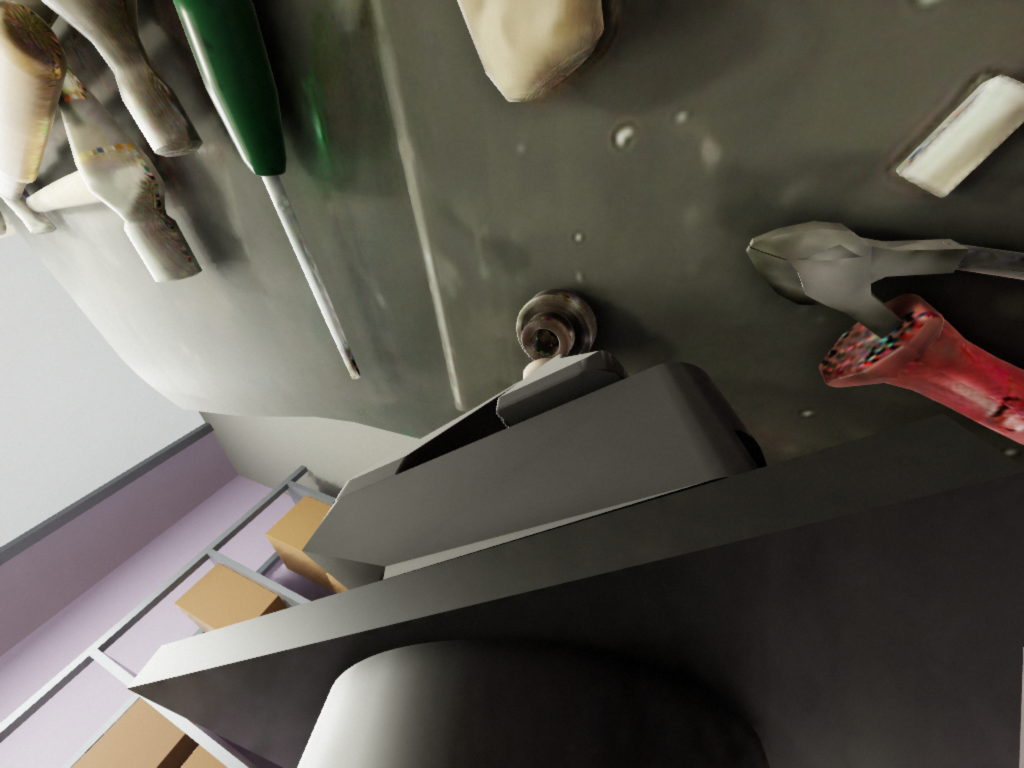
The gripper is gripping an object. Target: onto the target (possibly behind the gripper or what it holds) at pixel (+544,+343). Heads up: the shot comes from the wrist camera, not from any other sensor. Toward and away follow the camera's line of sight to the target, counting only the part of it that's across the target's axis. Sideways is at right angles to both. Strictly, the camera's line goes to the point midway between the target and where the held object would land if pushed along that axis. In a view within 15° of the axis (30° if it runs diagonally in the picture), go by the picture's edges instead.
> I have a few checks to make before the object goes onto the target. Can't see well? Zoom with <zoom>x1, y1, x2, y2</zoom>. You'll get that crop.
<zoom>450, 300, 590, 440</zoom>
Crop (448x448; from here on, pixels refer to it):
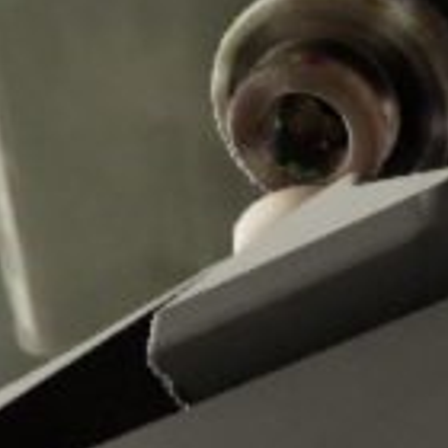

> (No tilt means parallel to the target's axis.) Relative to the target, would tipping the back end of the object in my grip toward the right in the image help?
No

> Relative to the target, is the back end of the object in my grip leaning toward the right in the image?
Yes

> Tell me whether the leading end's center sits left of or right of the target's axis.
right

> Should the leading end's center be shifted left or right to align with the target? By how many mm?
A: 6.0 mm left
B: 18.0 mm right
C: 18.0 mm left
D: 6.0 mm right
A

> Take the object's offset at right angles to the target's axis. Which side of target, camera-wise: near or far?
Far.

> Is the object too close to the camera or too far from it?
Too far
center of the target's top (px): (301,138)
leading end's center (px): (302,230)
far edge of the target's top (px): (264,194)
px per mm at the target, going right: 8.7
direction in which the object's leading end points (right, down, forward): [-0.07, -0.73, 0.68]
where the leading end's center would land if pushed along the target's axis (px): (316,208)
